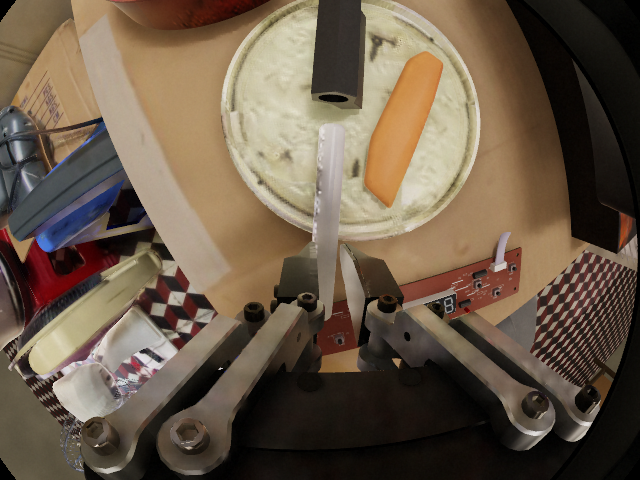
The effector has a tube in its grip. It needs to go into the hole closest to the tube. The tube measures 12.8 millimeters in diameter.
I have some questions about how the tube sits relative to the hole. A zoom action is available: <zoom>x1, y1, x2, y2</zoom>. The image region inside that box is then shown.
<zoom>230, 90, 420, 280</zoom>
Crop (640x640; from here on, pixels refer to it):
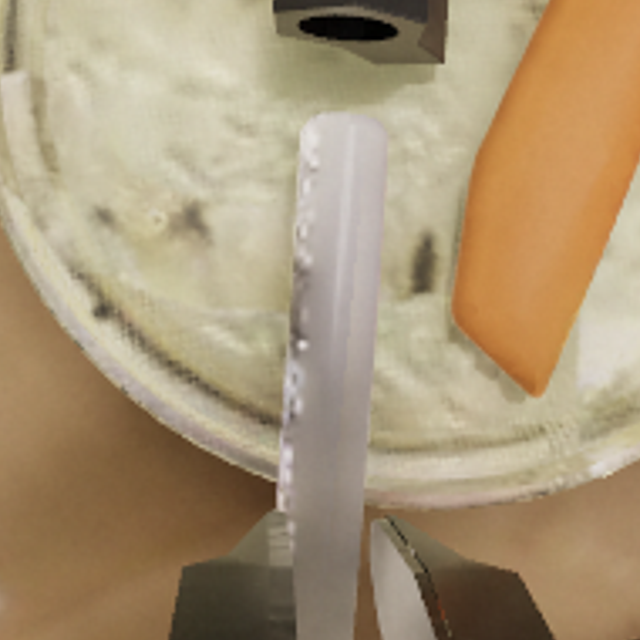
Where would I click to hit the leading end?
(346, 121)
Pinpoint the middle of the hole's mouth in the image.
(348, 28)
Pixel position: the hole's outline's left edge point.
(296, 25)
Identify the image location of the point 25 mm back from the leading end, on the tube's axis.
(335, 288)
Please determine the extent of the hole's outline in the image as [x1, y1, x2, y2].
[296, 14, 399, 41]
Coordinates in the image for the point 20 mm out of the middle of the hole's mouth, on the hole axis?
(339, 164)
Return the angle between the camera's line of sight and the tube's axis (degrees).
76.1
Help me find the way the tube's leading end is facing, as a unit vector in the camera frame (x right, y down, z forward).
[0.06, -0.98, -0.19]
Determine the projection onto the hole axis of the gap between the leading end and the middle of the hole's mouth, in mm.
13
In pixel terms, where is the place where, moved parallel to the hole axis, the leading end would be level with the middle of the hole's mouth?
(351, 39)
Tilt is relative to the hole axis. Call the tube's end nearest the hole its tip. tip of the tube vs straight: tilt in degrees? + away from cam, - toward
+4.3°
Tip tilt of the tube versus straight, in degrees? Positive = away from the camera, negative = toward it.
+4.3°
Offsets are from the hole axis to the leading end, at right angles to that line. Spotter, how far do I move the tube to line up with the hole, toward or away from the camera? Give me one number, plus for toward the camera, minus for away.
+6 mm
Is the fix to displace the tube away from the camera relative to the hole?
No
